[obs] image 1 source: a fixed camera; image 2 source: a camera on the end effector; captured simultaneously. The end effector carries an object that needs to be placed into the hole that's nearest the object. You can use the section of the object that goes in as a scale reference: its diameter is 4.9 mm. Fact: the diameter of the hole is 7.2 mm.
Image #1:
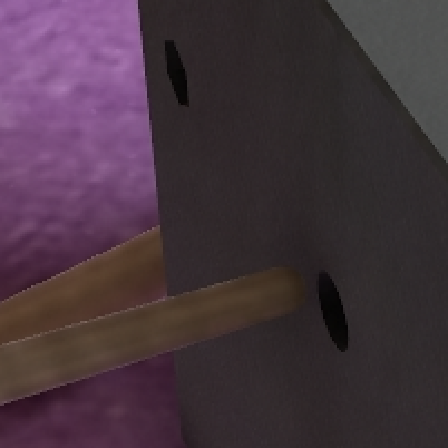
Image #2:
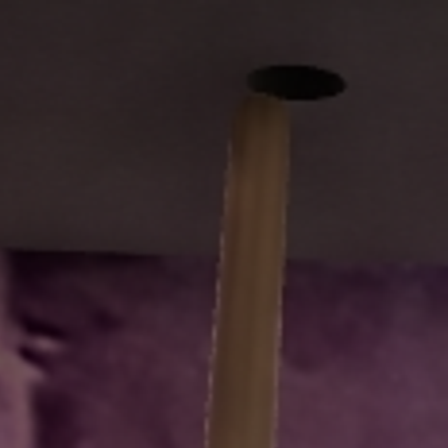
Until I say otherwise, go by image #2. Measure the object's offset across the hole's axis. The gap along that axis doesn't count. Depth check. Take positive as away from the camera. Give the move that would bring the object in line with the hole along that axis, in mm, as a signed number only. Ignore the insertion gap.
+1.9
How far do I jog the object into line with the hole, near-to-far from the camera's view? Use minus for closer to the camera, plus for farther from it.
+1.9 mm
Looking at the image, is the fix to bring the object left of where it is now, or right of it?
The fix is to bring it right.
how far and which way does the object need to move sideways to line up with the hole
2.2 mm right
